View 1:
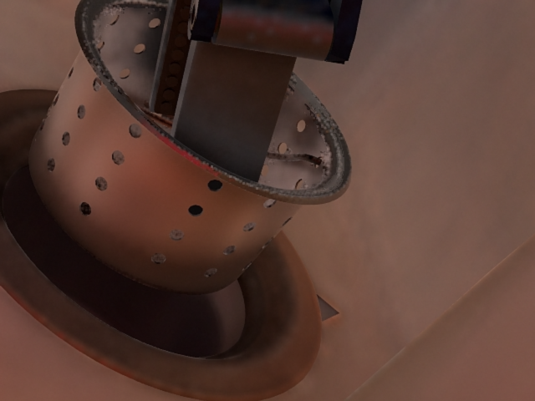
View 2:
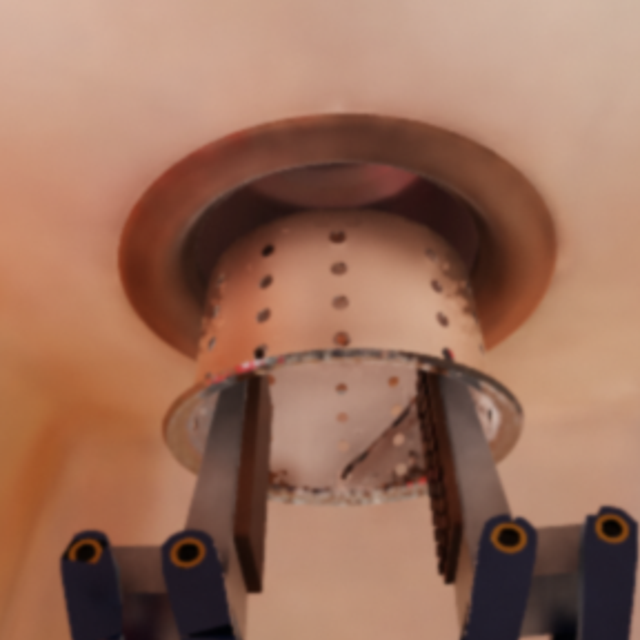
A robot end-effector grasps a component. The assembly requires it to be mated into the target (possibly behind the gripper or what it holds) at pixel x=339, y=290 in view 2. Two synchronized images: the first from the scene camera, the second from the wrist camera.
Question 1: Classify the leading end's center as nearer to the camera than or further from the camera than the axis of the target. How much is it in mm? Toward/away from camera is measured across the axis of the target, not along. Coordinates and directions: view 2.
nearer, 5.8 mm
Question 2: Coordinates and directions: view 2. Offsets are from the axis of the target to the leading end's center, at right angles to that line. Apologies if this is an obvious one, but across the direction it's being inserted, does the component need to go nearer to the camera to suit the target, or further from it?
further
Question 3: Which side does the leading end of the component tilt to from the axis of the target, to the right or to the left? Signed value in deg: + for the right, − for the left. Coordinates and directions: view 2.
0
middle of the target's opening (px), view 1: x=148, y=227
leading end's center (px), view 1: x=136, y=208
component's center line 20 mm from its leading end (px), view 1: x=175, y=153
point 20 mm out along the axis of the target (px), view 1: x=187, y=172
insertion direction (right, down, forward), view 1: [-0.54, 0.71, 0.45]
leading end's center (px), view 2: x=338, y=289
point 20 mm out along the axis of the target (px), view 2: x=341, y=357
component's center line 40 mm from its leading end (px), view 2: x=343, y=438
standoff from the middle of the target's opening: 3.8 mm
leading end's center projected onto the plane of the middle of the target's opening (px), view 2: x=338, y=277
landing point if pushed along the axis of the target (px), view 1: x=129, y=218
